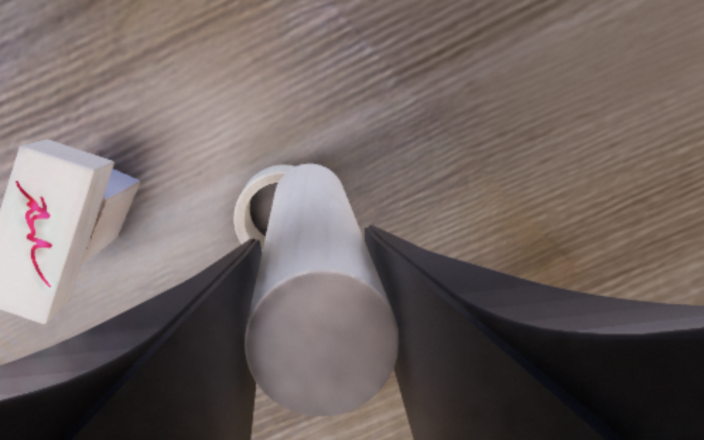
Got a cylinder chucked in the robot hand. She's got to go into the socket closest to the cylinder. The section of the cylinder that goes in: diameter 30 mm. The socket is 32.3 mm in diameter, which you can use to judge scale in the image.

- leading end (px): (309, 198)
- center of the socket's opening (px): (281, 219)
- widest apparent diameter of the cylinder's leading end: 70 px
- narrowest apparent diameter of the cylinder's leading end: 68 px
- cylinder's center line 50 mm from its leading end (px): (313, 250)
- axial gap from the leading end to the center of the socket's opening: 4 mm
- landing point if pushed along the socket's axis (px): (309, 195)
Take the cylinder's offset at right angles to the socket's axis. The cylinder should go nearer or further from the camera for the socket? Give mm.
Further, 12 mm.
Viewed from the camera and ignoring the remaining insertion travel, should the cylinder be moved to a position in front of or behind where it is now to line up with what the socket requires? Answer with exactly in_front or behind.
behind
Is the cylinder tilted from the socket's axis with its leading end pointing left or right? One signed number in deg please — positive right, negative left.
-2
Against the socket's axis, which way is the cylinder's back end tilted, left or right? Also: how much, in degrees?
right, 2°
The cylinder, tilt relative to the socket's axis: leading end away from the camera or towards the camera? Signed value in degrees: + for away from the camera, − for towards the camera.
0
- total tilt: 2°
